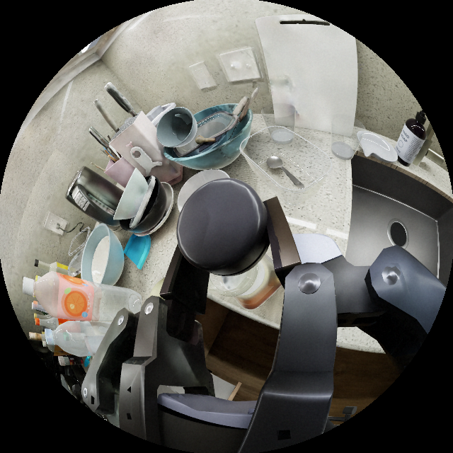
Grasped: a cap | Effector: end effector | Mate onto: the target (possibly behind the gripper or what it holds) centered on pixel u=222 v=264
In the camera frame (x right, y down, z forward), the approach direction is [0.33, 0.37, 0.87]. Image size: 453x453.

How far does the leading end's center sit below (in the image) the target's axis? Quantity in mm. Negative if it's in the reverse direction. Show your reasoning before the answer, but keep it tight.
Leading end at [228, 231], target at [222, 264]
Gap along the axis ≈ 22.1 mm
Pushed straight on, it lands at [240, 244]
Its miss has a component of 18.3 px up in the image
Scale that way ≈ 1.67 px/mm
Offset = 18.3 / 1.67 = 11.0 mm
Final answer: -11.0
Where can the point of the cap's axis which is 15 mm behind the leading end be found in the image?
[212, 218]
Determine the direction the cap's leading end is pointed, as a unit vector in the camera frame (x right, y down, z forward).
[0.42, 0.35, 0.83]
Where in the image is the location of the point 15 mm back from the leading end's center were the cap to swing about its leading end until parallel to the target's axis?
[215, 217]
